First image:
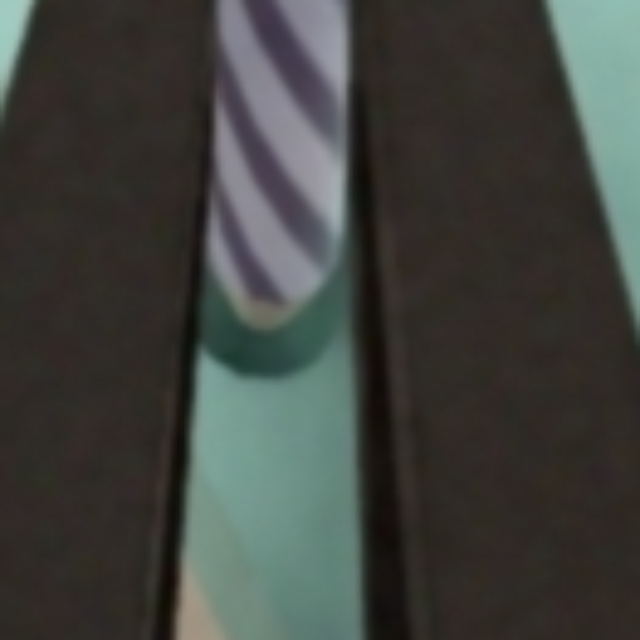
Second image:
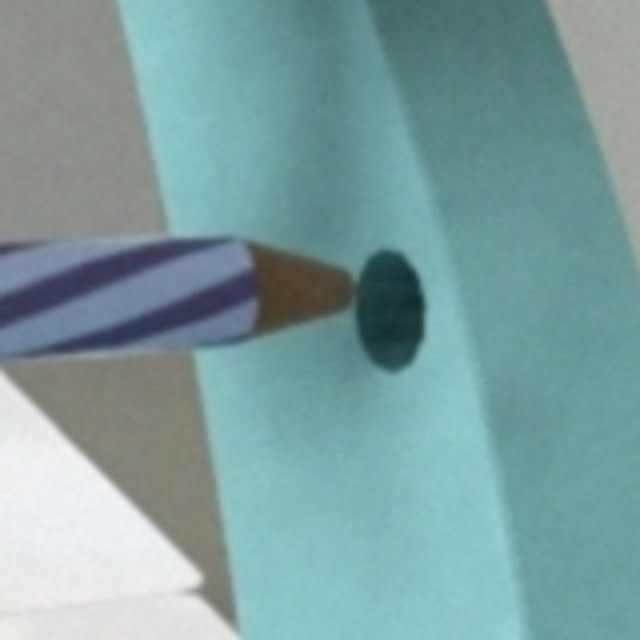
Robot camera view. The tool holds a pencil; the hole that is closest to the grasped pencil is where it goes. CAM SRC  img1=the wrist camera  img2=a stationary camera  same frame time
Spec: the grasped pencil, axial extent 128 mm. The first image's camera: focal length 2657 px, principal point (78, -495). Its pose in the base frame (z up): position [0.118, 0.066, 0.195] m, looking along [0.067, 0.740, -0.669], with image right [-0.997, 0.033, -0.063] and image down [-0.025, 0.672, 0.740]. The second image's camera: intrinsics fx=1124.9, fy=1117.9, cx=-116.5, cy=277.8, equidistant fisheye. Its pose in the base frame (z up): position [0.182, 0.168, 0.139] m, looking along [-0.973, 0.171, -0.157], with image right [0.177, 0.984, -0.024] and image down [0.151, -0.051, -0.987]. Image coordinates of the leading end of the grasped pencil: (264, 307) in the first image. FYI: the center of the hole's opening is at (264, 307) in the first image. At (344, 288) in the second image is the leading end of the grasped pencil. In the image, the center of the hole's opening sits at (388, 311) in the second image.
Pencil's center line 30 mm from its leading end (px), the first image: (274, 43)
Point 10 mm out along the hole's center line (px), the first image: (267, 229)
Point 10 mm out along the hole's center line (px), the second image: (270, 320)
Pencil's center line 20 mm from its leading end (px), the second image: (79, 302)
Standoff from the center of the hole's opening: 4.0 mm
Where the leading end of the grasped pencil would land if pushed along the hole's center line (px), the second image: (390, 285)
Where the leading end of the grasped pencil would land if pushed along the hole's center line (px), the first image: (263, 337)
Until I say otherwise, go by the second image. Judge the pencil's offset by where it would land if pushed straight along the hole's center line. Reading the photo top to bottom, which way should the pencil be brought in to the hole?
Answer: Toward the bottom
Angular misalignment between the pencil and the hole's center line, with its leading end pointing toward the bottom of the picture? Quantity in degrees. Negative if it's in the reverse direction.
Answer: +1
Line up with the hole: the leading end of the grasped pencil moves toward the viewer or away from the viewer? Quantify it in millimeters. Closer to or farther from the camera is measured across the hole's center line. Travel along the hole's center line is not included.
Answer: Away, 0.4 mm
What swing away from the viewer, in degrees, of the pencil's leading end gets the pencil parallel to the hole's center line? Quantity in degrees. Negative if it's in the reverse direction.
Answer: 0
